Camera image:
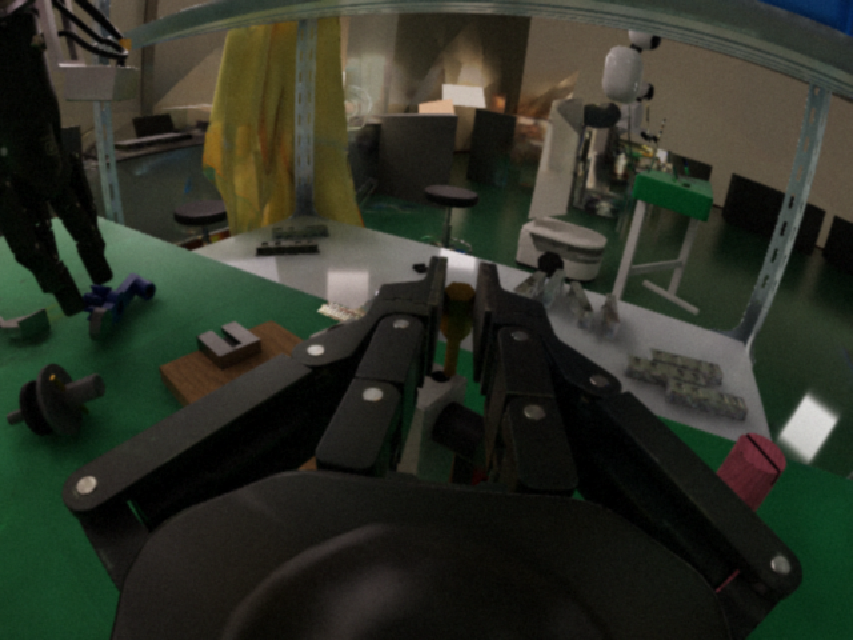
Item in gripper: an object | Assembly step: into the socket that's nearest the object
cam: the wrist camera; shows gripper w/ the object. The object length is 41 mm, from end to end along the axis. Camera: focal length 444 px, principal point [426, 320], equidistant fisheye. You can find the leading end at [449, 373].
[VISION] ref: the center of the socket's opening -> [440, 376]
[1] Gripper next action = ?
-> Tilt the object's upper end 14° away from the camera, pivoting on its leading end. Shift the object 3.3 mm left and 1.6 mm toward the camera. Then guide it straight in.
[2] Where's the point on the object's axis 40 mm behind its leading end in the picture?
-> [460, 293]
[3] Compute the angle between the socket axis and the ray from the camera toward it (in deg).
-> 55°
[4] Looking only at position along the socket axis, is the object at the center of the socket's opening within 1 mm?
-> Yes
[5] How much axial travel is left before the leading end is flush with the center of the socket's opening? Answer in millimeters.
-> 0.9 mm
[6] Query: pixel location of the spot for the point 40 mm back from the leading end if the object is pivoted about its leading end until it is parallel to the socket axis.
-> [463, 279]
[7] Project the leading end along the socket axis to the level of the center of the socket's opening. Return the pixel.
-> [449, 375]
